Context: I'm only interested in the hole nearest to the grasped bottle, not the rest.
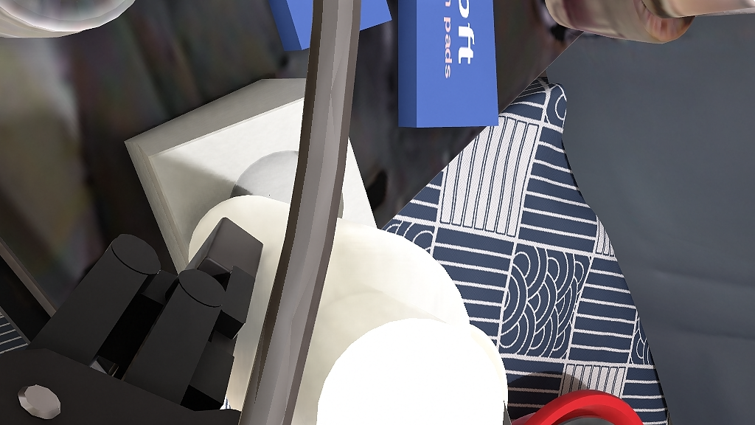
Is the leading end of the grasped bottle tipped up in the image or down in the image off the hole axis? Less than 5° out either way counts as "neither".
Down
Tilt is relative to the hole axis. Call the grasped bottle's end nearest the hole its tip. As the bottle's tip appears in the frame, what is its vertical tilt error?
Tip tilted down
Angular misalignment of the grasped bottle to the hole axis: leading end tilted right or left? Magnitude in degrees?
8° right
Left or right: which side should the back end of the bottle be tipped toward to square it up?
Right
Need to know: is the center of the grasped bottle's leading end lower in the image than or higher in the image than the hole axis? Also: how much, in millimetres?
12.9 mm lower
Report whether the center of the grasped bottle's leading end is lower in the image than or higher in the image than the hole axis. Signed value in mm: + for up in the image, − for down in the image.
-12.9
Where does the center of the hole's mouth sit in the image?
[287, 209]
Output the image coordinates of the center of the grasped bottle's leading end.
[250, 255]
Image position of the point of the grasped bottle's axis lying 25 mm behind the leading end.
[257, 262]
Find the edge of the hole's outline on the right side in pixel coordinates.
[343, 204]
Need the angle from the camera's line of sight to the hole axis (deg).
22
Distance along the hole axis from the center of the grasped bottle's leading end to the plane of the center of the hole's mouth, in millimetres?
8.1 mm
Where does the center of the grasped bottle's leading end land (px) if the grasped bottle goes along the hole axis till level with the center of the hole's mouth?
[244, 249]
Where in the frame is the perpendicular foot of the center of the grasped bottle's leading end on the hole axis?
[293, 215]
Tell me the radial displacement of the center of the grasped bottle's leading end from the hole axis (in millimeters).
20.6
